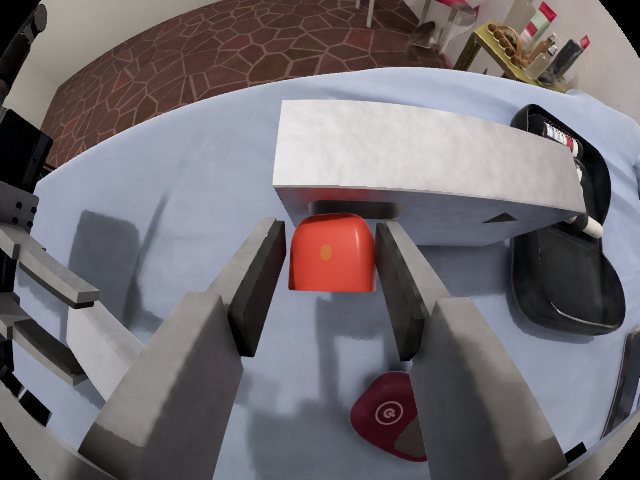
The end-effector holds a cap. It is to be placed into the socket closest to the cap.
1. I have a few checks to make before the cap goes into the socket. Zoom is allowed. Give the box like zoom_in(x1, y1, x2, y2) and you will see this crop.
zoom_in(170, 80, 460, 370)
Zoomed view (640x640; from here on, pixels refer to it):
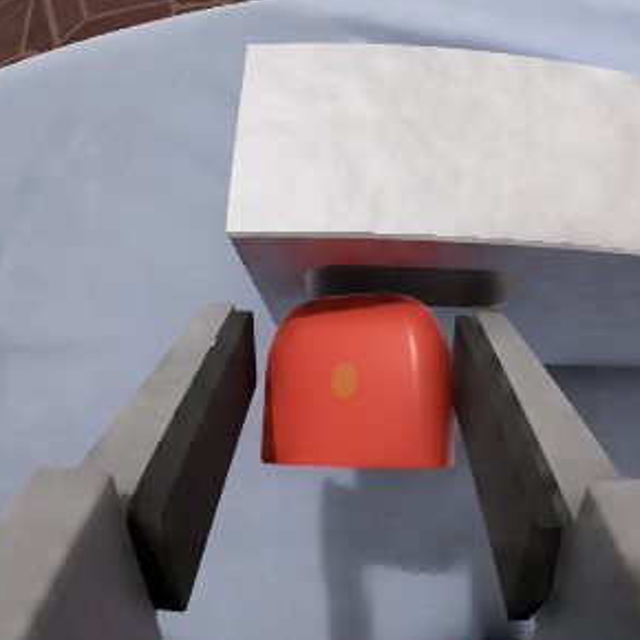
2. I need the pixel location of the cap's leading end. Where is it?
[361, 300]
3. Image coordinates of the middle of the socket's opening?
[411, 288]
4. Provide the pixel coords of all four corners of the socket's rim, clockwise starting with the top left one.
[301, 264], [532, 272], [495, 309], [310, 303]
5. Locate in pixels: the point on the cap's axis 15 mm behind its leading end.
[359, 396]
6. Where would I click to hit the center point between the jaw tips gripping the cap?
[352, 348]
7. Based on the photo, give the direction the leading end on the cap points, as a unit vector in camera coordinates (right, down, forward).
[0.02, -0.98, 0.17]
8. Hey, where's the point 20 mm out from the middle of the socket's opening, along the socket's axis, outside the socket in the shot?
[411, 415]
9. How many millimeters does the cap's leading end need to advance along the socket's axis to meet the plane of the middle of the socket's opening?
2.3 mm
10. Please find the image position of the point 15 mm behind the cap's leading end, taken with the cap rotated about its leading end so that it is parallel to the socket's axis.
[359, 396]
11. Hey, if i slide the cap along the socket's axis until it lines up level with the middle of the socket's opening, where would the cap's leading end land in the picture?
[361, 286]
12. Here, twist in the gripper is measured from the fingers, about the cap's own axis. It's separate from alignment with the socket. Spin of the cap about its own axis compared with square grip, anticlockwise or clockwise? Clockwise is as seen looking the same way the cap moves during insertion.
Anticlockwise
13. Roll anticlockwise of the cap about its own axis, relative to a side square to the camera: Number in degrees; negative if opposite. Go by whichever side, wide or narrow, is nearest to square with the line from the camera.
17
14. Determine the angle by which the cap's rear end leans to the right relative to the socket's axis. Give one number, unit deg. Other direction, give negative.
0
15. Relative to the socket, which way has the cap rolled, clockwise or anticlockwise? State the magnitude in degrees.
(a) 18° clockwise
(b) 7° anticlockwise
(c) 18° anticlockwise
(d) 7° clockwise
c
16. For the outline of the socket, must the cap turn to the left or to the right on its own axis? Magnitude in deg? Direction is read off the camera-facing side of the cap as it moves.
18° right
